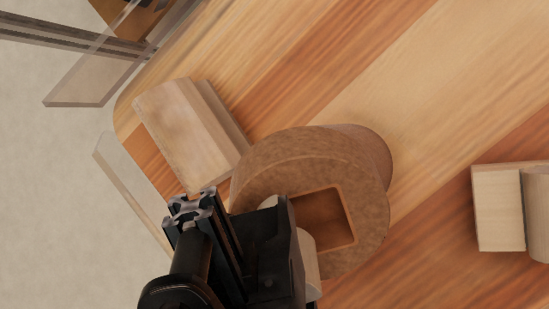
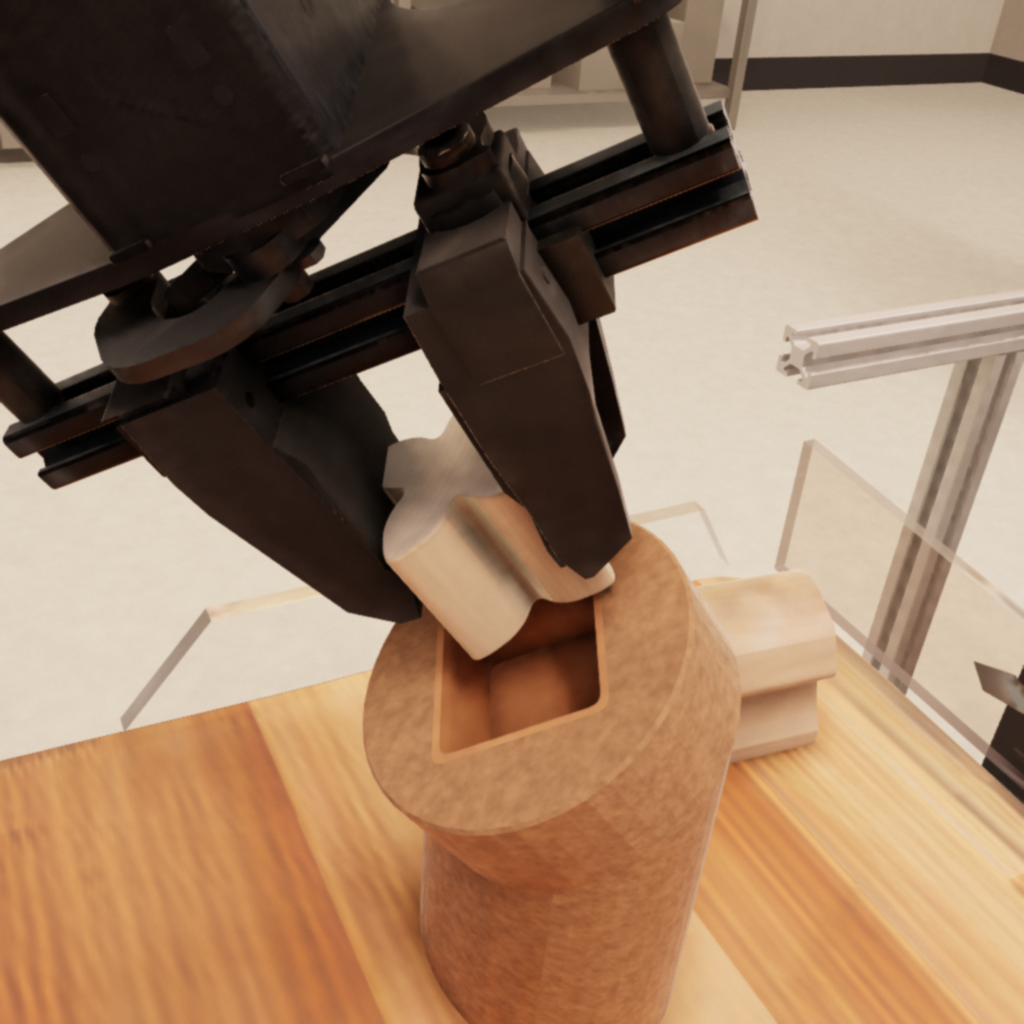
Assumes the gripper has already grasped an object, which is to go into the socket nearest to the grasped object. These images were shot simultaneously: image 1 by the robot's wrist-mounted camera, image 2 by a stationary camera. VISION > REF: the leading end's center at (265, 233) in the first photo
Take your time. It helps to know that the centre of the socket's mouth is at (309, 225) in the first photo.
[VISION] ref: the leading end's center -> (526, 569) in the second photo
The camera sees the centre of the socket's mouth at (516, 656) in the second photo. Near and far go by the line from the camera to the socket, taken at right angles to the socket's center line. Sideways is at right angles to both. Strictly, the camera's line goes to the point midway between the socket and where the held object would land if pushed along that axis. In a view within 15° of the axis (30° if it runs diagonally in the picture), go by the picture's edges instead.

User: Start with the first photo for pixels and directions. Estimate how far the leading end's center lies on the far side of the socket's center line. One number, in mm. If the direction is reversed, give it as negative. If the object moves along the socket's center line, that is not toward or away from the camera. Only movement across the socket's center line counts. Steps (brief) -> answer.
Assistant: The first photo: leading end at (265, 233), socket at (309, 225)
The second photo: leading end at (526, 569), socket at (516, 656)
Let g be the gap along the axis, d the offset away from the first photo's camera, and s the offset to the right in the first photo
s ≈ -14.5 mm
In the first photo it looks 0.7 mm out along the axis: 0.65 g + 0.76 d + 0.05 s = 0.7
In the second photo it looks 9.8 mm across the axis (right is positive): -0.71 d - 0.71 s = 9.8
Solving: g = 1.4 mm, d = 0.7 mm
So: +0.7
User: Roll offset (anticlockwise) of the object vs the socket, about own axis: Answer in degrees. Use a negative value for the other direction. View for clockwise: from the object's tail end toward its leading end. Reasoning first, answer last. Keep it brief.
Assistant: Across its leading end, its midline runs from (235, 249) to (297, 216)
Matched to the socket, that would run from (231, 243) to (300, 223)
So it's rolled about 14° anticlockwise
So: +14
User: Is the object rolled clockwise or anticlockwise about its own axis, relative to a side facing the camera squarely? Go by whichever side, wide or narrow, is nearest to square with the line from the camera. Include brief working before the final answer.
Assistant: Across its leading end, its midline runs from (235, 249) to (297, 216)
Square to the camera, that would run from (228, 233) to (302, 232)
So it's rolled about 33° anticlockwise
So: anticlockwise
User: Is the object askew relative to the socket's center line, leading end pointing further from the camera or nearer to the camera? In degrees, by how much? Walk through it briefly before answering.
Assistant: Leading end at (265, 233)
10 mm back along its center line: (266, 254)
If it were straight, that would be at (266, 254)
The difference has a component of 0.4 px nearer to the camera
At about 2.4 px/mm, that's 0.4 / 2.4 = 0.2 mm
Its tail end leans asin(0.2 / 10) = 1° that way, so its leading end points further from the camera
So: 1° further
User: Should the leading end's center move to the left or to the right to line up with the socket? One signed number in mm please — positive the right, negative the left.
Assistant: +14.5
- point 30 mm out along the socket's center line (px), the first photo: (319, 295)
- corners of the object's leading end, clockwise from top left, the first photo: (213, 225), (276, 190), (316, 241), (256, 271)
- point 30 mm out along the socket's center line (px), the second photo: (405, 531)
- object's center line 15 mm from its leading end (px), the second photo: (479, 507)
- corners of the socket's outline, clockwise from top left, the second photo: (442, 617), (589, 562), (604, 702), (439, 756)
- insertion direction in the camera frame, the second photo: [0.47, 0.61, 0.63]
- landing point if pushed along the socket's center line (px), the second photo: (531, 575)
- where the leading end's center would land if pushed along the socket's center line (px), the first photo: (265, 229)
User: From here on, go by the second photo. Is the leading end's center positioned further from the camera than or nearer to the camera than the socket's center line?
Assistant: further
